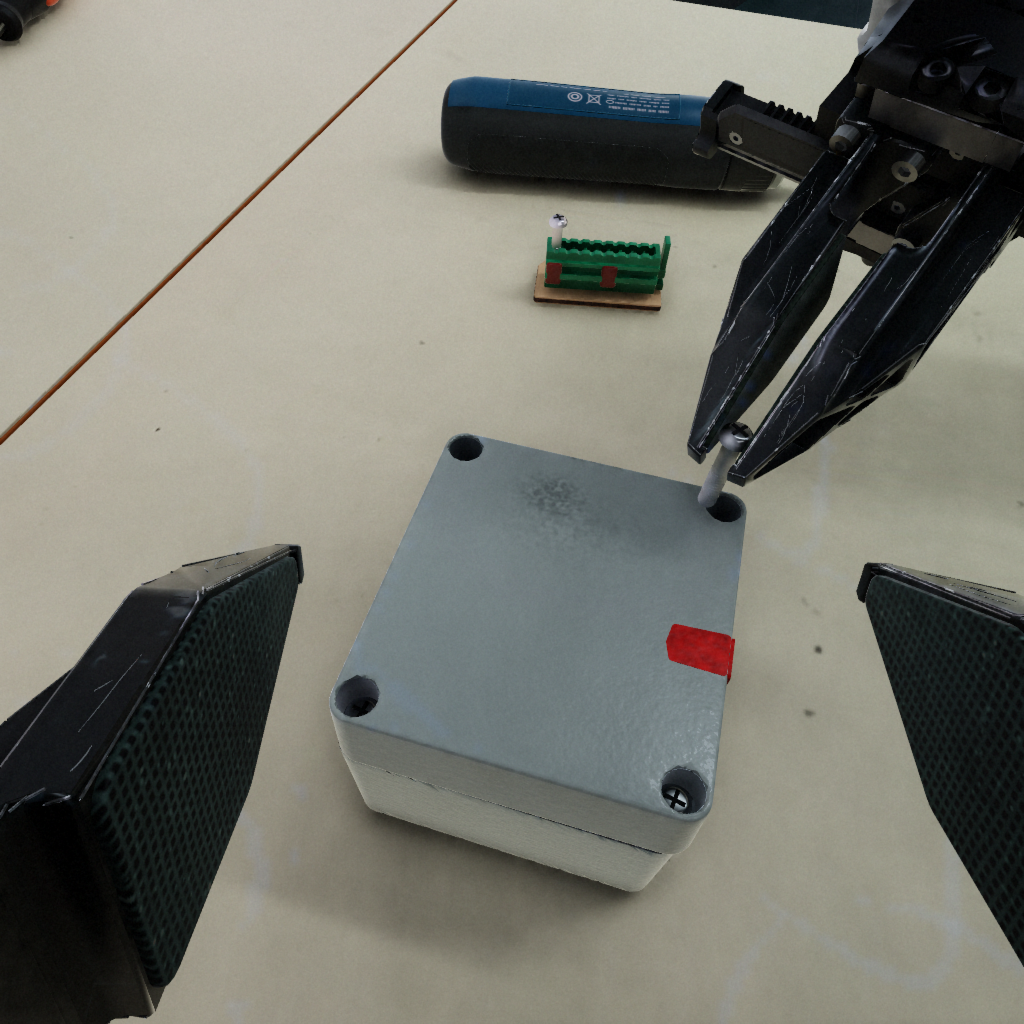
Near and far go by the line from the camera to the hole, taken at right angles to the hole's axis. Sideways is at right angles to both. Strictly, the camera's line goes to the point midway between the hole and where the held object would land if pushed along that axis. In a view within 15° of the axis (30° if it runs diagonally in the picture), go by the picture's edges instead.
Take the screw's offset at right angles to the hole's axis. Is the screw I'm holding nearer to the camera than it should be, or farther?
It's nearer than it should be.
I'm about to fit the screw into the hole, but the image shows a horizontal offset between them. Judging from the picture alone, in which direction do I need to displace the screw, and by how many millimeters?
Right, 4.4 mm.
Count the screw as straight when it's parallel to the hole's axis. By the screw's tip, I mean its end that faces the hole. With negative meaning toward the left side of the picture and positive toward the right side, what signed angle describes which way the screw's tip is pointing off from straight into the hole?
-4°
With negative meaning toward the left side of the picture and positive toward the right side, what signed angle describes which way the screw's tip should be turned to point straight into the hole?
+4°
